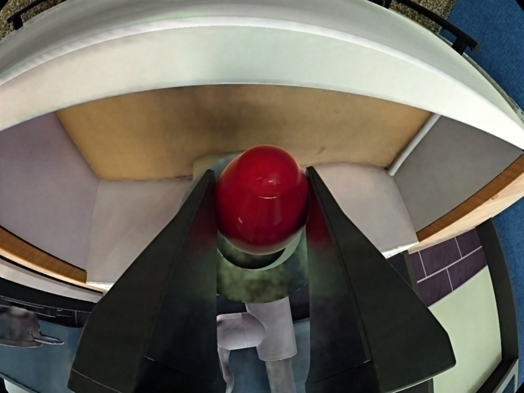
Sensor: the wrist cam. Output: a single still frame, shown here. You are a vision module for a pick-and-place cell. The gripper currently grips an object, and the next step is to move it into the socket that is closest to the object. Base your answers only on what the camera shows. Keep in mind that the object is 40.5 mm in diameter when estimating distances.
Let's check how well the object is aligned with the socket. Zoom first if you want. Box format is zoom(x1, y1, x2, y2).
zoom(170, 130, 370, 330)
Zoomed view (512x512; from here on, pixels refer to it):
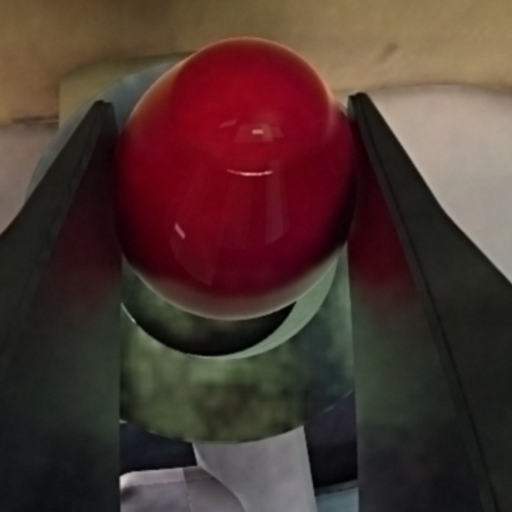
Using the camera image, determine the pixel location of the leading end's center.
(229, 209)
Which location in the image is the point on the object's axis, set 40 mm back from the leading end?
(253, 90)
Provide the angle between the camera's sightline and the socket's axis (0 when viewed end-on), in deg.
12°
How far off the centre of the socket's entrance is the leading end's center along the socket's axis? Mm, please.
Hard to tell from nearly end-on: about 2 to 14 mm. A look from the side would help.
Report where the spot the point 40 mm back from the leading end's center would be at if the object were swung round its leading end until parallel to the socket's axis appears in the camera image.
(273, 123)
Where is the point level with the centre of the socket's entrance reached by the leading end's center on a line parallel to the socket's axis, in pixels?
(225, 215)
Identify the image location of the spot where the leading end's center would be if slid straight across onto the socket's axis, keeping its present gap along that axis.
(225, 232)
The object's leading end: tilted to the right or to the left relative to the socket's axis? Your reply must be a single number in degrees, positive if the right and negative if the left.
+3
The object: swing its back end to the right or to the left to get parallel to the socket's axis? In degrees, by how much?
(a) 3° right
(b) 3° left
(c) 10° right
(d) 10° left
a
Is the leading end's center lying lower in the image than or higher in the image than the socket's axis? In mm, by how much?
Higher, 4.3 mm
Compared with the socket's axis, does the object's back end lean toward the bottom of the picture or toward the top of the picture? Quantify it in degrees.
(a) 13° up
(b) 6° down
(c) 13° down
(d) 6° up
d
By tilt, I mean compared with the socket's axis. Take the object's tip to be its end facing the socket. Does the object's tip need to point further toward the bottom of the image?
No
